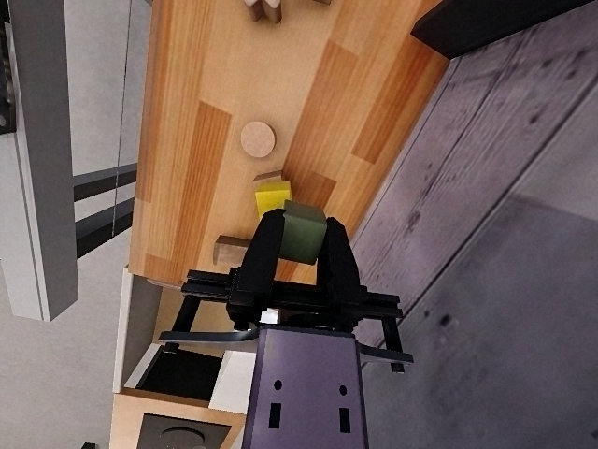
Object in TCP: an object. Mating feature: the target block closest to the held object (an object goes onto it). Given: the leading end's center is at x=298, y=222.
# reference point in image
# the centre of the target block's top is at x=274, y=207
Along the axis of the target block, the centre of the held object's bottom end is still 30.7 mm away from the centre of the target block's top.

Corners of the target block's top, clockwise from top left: x=254, y=192, x=290, y=189, x=293, y=222, x=260, y=224
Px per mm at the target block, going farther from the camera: 1.2
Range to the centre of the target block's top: 17.0 cm
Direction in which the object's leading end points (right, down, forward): [-0.03, -0.42, 0.91]
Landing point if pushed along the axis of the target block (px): x=297, y=206
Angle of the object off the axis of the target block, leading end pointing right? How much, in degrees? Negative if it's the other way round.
0.5
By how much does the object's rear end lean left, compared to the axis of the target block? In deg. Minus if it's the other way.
0.5
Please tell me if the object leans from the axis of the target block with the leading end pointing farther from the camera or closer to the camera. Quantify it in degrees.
Farther, 0.3°
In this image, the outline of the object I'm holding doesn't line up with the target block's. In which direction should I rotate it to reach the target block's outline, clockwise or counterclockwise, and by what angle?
Counterclockwise, 20.4°.
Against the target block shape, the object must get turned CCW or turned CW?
CCW
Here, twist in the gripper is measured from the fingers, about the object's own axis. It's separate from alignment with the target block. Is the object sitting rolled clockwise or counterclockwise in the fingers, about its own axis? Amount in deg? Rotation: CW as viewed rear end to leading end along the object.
Clockwise, 5.7°
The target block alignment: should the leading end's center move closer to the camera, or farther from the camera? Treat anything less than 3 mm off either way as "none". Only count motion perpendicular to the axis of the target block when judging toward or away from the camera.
none
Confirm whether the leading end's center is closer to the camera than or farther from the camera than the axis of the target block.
Closer
